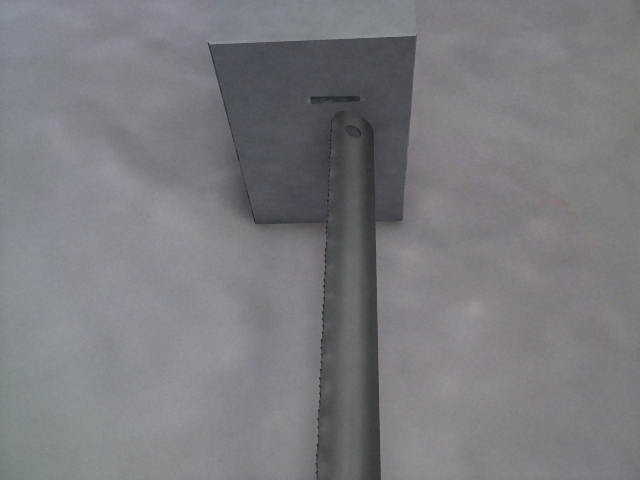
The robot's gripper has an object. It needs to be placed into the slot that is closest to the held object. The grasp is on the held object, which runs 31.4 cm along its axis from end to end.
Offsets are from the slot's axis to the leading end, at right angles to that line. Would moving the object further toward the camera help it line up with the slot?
Yes

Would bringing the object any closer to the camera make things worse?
No

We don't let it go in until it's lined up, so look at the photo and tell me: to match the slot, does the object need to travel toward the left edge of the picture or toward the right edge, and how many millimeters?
Toward the left edge, 4.0 mm

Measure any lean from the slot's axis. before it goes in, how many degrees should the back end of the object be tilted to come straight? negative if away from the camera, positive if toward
-6°

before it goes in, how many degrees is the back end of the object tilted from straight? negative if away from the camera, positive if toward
+6°
